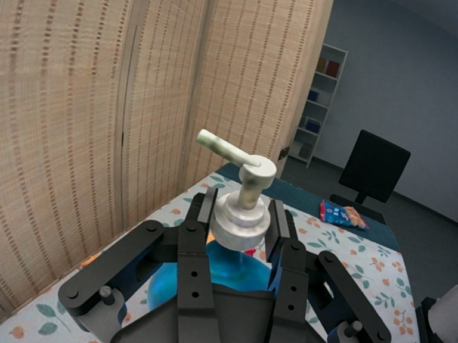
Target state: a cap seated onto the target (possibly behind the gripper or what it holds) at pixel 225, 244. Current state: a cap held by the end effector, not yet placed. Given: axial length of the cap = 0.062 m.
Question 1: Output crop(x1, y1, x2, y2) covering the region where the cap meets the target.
crop(180, 170, 310, 300)
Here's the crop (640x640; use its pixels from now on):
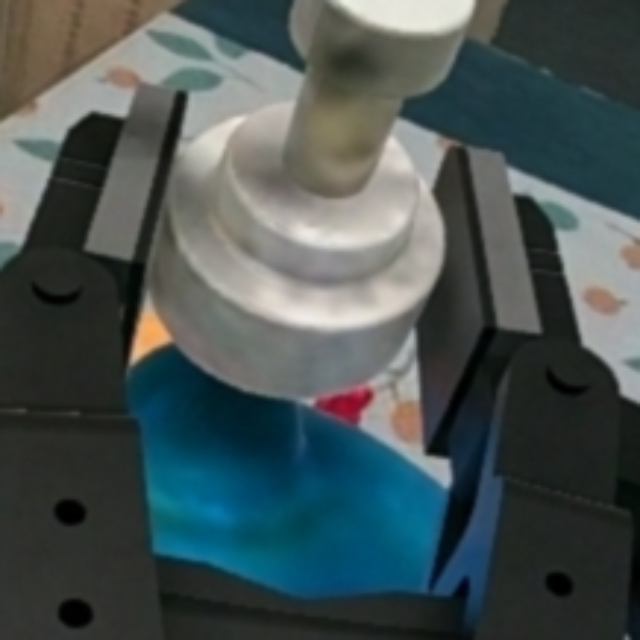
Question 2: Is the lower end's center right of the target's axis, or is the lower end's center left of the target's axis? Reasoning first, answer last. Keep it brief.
Lower end at (280, 288), target at (224, 367)
Gap along the axis ≈ 17.0 mm
Pushed straight on, it lands at (249, 374)
Its miss has a component of 25.6 px right
Scale that way ≈ 7.04 px/mm
Offset = 25.6 / 7.04 = 3.6 mm
Answer: Right
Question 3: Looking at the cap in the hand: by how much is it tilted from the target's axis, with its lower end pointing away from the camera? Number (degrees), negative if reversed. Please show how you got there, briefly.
Lower end at (280, 288)
30 mm back along its center line: (338, 132)
If it were straight, that would be at (345, 103)
The difference has a component of 25.4 px closer to the camera
At about 4.2 px/mm, that's 25.4 / 4.2 = 6.0 mm
Its top leans asin(6.0 / 30) = 12° that way, so its lower end points farther from the camera
Answer: 12
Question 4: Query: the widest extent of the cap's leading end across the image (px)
270
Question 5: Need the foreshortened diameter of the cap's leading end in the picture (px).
207
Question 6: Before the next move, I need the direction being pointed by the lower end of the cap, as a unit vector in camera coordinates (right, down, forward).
[-0.20, 0.77, 0.61]
